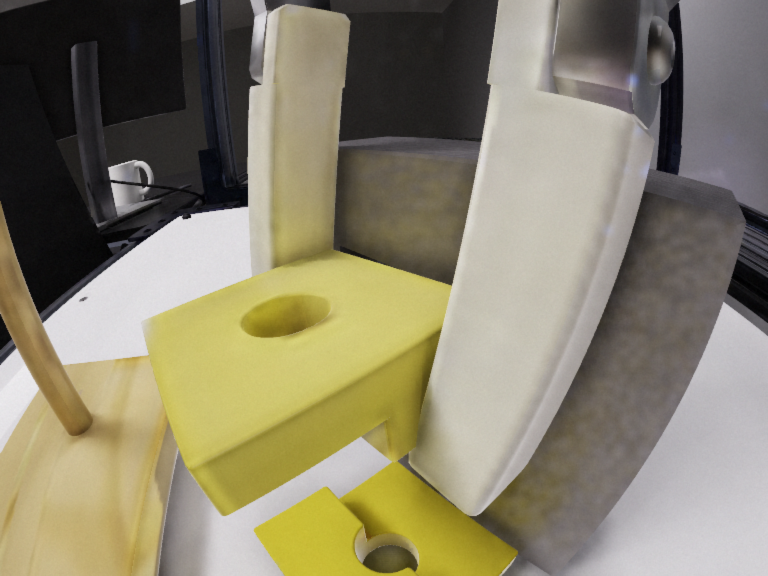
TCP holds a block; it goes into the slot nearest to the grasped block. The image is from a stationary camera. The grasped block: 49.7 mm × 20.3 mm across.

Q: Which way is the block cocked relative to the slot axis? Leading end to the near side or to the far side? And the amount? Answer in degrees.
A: near side, 1 deg
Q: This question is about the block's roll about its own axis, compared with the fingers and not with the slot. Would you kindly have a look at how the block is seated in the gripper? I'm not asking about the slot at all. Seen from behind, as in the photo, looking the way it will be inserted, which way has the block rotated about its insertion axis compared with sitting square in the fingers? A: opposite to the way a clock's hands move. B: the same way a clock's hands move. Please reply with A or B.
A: A
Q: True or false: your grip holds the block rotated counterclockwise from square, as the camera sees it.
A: True
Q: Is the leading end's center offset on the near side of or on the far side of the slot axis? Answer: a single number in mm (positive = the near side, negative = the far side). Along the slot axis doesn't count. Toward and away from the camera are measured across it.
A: +4
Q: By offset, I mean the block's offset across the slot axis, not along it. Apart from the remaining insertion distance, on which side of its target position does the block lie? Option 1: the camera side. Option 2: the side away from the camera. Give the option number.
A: 1
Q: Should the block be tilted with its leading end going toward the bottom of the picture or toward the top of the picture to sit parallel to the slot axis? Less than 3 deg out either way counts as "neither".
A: neither
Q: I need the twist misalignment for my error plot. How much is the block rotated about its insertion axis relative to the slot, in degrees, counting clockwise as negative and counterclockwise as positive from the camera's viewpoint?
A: 5°
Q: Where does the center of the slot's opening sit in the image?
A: (404, 311)
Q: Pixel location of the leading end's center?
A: (397, 308)
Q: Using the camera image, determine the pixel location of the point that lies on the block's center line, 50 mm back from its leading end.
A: (181, 415)
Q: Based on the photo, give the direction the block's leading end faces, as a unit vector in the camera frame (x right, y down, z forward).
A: [0.76, -0.35, 0.56]
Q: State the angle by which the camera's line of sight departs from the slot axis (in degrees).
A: 53 deg
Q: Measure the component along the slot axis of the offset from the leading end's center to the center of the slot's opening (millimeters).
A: 4 mm
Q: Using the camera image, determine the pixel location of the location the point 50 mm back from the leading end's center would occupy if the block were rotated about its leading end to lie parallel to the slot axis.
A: (179, 412)
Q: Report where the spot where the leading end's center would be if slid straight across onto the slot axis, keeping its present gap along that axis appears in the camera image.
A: (391, 318)
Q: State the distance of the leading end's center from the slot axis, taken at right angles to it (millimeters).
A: 4 mm
